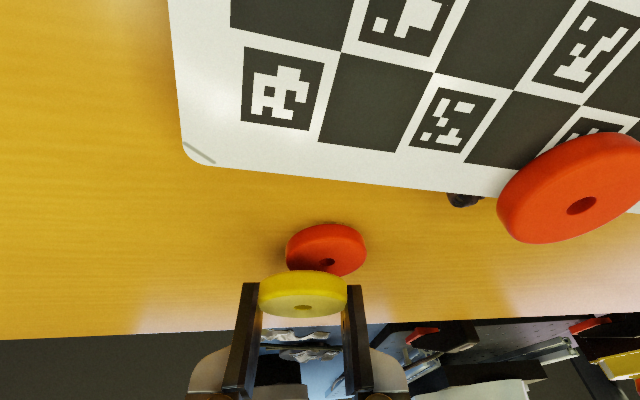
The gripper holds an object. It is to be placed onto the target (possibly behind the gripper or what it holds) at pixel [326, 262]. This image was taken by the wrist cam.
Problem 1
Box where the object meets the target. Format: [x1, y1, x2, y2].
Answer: [170, 150, 390, 370]
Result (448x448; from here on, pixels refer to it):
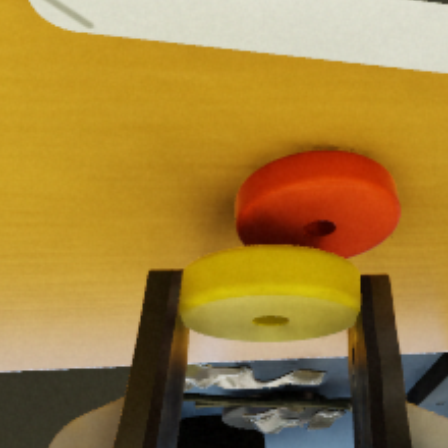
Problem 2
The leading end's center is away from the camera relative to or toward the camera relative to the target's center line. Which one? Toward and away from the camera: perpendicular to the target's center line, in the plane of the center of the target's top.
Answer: toward
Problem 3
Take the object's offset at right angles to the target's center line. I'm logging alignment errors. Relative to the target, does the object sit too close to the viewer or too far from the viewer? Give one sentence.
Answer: It sits too close to the viewer.
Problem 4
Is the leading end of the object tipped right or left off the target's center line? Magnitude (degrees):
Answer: right, 4 degrees
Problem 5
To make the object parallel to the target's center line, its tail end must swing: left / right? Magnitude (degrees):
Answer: right, 4 degrees
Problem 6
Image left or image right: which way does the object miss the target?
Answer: Image left
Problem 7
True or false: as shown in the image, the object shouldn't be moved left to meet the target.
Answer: True
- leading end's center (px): (271, 276)
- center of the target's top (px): (319, 229)
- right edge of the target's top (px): (401, 221)
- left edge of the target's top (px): (236, 237)
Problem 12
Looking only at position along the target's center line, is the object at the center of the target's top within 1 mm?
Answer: no
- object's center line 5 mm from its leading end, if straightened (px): (272, 299)
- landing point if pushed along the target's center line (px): (268, 227)
